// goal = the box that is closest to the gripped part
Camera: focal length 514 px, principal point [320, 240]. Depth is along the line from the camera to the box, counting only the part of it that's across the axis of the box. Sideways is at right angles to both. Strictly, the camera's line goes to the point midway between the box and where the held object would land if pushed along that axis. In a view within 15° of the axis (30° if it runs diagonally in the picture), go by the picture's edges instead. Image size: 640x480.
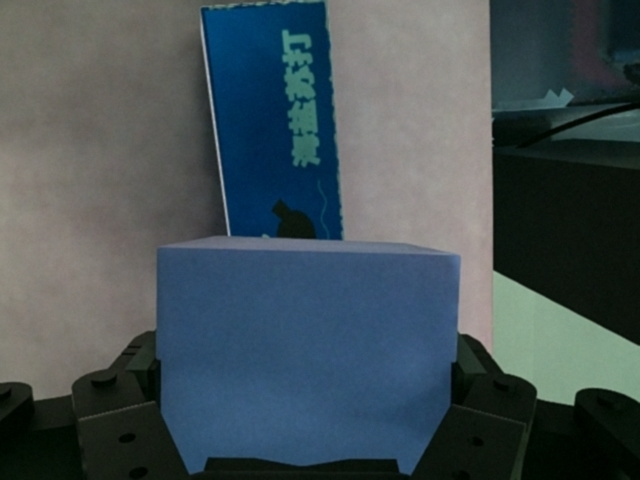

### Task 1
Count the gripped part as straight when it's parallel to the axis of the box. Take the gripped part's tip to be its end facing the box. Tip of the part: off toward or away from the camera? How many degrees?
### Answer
Away, 15°
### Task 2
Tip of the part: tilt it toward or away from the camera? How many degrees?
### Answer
Toward, 15°
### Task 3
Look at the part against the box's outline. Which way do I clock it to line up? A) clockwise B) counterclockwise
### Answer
B
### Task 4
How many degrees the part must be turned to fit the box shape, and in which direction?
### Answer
8° counterclockwise
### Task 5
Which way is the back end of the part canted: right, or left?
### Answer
It's canted left.
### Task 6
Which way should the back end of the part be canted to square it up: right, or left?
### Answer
It should be canted right.
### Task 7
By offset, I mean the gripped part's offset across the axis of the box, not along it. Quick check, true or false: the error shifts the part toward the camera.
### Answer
False
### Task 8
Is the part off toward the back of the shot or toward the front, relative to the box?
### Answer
Toward the back
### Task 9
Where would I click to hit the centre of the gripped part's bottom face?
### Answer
[308, 335]
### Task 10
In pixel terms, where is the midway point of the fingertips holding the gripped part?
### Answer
[308, 347]
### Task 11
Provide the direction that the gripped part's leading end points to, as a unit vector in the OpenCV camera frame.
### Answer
[-0.01, -0.03, 1.00]
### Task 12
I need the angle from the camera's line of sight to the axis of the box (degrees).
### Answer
21°
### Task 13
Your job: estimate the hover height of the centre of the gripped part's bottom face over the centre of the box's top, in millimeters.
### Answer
20.0 mm
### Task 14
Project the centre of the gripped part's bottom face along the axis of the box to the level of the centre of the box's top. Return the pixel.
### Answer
[298, 315]
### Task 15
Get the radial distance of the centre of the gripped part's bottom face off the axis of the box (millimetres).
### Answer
12.7 mm
